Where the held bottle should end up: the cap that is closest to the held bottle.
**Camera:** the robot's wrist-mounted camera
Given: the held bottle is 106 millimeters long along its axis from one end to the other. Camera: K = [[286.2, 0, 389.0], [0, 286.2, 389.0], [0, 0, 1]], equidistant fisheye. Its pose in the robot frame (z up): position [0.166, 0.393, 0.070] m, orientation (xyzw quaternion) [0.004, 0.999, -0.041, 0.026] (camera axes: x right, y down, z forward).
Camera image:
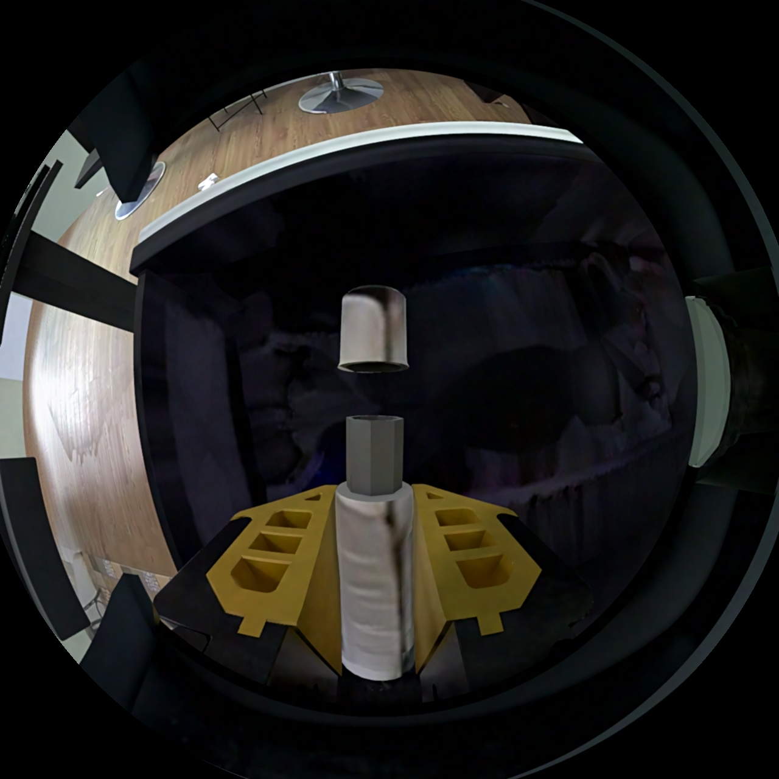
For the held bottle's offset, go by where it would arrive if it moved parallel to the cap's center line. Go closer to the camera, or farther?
Farther.

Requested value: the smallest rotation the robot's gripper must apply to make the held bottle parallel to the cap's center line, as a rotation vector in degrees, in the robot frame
[4, 0, 1]

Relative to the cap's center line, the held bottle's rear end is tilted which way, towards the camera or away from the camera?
away

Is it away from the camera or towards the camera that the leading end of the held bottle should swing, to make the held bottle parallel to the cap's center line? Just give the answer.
away

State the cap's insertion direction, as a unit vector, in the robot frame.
[0.00, -1.00, 0.00]

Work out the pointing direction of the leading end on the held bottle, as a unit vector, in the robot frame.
[-0.01, -1.00, 0.07]

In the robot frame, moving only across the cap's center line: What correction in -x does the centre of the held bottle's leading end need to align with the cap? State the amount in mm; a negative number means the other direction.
-1.1

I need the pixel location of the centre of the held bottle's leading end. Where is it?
(374, 417)

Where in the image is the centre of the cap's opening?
(373, 367)

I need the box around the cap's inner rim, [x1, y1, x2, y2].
[345, 362, 401, 371]

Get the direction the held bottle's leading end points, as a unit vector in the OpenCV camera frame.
[0.01, -1.00, 0.01]

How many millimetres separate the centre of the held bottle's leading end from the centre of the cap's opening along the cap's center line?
16.3 mm

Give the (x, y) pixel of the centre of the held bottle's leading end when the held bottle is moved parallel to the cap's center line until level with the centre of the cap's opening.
(374, 363)

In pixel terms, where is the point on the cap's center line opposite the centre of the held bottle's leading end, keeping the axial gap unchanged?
(373, 417)

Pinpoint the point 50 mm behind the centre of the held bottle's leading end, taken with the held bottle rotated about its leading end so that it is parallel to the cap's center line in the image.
(376, 567)
